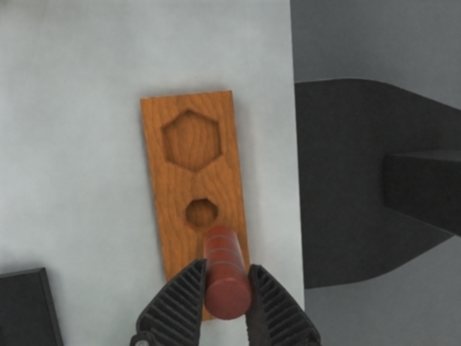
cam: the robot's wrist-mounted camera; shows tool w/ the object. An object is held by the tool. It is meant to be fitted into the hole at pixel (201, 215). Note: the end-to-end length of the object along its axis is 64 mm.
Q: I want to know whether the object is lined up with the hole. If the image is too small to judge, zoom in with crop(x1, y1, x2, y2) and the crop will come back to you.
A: crop(140, 166, 320, 346)
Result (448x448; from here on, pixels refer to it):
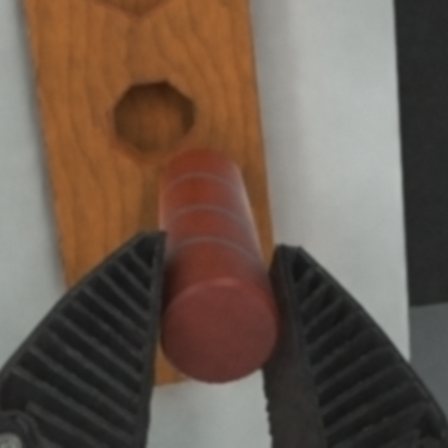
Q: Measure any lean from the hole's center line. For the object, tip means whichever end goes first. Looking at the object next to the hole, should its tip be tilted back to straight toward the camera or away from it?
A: Its tip should be tilted back away from the camera.
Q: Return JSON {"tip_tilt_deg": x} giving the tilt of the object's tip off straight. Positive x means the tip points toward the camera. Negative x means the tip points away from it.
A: {"tip_tilt_deg": 5.6}
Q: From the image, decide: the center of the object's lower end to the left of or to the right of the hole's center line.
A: right
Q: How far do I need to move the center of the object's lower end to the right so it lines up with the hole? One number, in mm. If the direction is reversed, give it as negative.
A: -12.8
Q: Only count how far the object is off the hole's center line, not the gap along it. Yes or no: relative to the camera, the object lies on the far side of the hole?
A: Yes
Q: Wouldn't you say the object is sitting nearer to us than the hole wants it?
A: No
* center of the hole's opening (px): (153, 124)
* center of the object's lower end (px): (200, 185)
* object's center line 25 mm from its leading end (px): (206, 230)
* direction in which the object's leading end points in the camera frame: [-0.10, -0.21, 0.97]
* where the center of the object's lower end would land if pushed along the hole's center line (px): (198, 170)
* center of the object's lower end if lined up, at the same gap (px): (153, 136)
